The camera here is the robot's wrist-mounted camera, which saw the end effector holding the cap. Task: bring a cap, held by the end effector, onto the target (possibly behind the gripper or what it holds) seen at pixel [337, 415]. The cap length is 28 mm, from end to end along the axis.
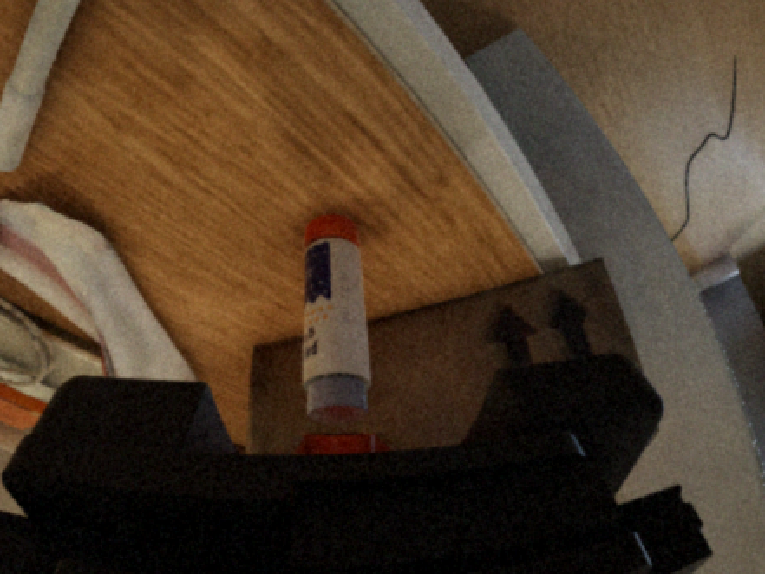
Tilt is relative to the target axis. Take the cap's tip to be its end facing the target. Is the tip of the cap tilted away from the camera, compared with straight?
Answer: No
